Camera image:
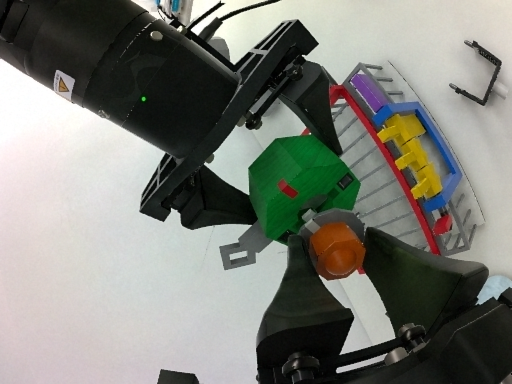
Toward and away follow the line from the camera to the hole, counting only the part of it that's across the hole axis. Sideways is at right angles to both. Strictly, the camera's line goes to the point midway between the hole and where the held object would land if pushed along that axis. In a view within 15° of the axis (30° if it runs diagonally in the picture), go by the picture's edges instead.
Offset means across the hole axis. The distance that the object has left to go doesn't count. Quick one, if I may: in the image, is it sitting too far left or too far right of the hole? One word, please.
left

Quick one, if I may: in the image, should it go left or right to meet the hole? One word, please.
right

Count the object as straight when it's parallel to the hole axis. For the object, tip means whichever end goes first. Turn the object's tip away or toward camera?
toward

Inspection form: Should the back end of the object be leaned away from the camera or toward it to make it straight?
The back end should be leaned 20° away from the camera.

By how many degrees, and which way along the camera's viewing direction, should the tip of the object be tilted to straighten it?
20° toward the camera

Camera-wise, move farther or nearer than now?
Nearer

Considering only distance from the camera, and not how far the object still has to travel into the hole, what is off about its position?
It is too far from the camera

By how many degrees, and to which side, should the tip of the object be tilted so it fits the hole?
4° to the left

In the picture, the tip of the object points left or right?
right
